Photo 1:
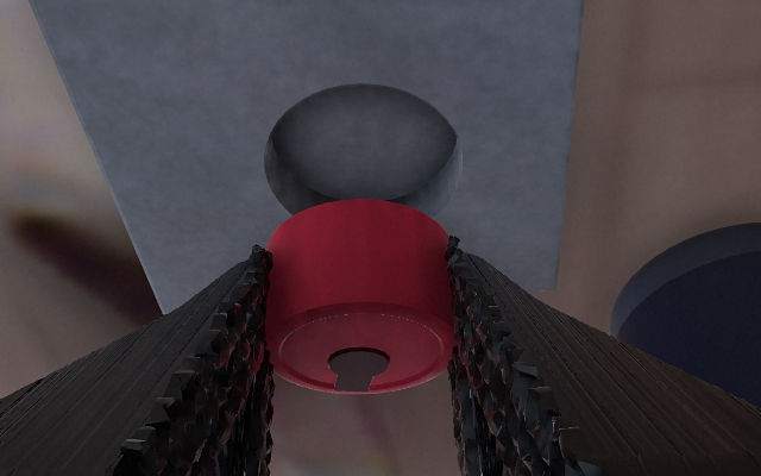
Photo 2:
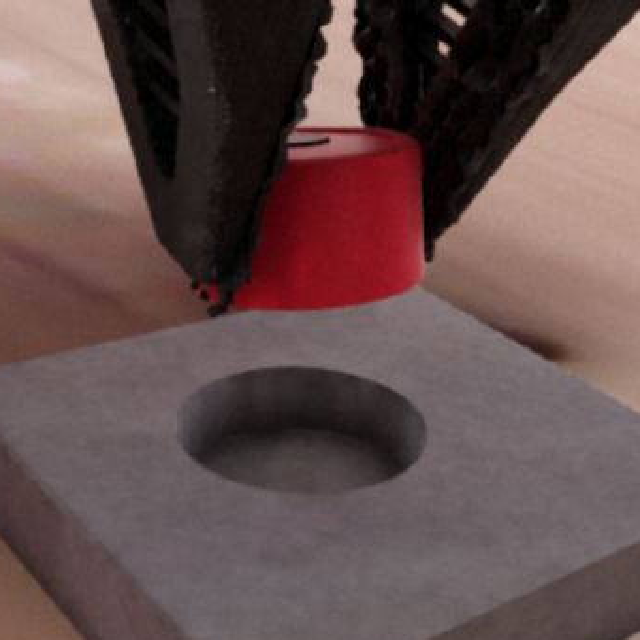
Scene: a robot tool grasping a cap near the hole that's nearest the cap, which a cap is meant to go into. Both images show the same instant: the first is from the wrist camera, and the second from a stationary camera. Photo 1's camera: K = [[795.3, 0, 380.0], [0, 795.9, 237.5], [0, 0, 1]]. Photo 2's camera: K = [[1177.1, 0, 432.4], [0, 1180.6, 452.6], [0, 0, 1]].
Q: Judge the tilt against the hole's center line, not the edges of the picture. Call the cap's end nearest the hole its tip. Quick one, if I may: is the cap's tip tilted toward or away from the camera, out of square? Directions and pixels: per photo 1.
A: Toward

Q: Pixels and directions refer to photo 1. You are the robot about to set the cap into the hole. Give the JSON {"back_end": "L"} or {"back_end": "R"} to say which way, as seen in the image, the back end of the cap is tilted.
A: {"back_end": "R"}
